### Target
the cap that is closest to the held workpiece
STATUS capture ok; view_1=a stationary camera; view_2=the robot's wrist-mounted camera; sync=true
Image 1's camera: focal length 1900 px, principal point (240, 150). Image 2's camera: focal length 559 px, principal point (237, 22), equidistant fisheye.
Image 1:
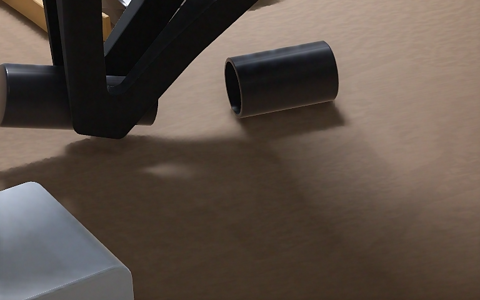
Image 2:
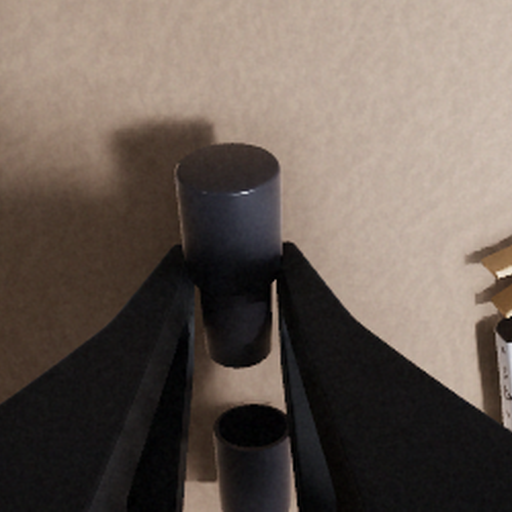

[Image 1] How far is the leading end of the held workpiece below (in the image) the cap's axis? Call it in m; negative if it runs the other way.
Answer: -0.0005
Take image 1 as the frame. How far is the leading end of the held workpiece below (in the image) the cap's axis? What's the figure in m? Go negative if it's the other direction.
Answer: -0.0005
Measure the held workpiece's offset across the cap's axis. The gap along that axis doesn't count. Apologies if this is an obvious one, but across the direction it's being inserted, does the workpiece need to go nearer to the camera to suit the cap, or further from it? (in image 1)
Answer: further
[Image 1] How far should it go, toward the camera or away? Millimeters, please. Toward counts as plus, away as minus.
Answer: -2.6 mm
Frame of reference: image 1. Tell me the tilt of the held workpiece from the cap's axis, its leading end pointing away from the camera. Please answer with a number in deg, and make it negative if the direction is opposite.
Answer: +7.6
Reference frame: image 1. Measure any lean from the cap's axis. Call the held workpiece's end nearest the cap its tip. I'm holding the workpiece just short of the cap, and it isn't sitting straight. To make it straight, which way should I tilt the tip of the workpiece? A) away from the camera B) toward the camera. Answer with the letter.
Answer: B
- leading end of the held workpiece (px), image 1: (150, 101)
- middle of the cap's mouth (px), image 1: (233, 88)
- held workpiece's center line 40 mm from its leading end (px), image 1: (12, 95)
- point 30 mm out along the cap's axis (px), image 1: (131, 107)
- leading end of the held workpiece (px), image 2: (239, 344)
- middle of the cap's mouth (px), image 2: (252, 425)
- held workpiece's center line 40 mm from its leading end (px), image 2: (228, 183)
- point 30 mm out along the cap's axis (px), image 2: (248, 319)
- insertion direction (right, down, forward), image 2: [0.04, 1.00, -0.01]
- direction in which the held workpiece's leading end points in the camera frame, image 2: [0.04, 0.97, 0.24]
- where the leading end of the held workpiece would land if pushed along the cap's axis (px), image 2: (243, 430)
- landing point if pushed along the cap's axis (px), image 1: (234, 85)
